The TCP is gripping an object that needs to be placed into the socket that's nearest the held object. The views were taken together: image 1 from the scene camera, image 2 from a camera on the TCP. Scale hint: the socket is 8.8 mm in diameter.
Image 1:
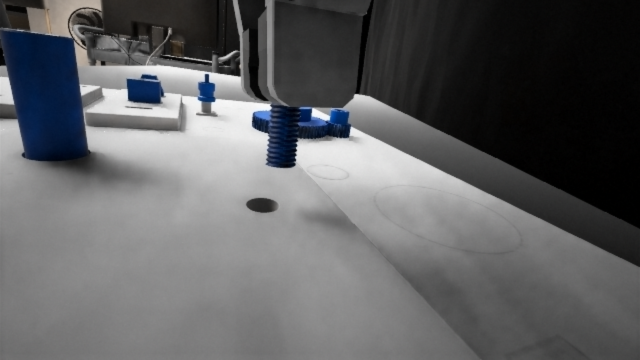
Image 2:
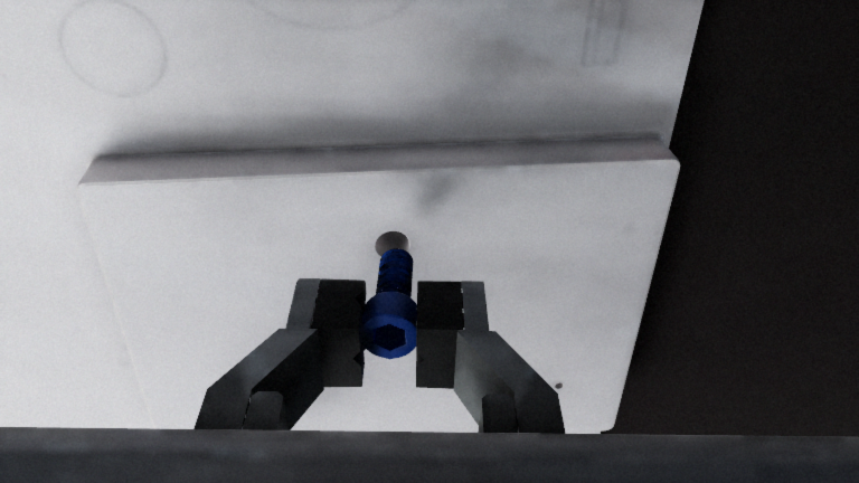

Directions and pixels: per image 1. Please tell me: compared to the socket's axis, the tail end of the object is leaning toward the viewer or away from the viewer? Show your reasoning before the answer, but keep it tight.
Leading end at (280, 165)
10 mm back along its center line: (283, 128)
If it were straight, that would be at (284, 128)
The difference has a component of 1.0 px away from the viewer
At about 0.78 px/mm, that's 1.0 / 0.78 = 1.3 mm
Its tail end leans asin(1.3 / 10) = 7° that way, so its leading end points toward the viewer
Answer: Away
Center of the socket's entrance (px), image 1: (263, 204)
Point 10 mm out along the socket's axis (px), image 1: (265, 171)
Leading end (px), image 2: (396, 260)
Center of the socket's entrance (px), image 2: (392, 245)
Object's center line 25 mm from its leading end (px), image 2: (390, 327)
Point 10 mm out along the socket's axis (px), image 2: (395, 268)
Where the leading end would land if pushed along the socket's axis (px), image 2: (393, 233)
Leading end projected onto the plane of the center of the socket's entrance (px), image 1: (276, 204)

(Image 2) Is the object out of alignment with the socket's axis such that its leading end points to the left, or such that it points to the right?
Right
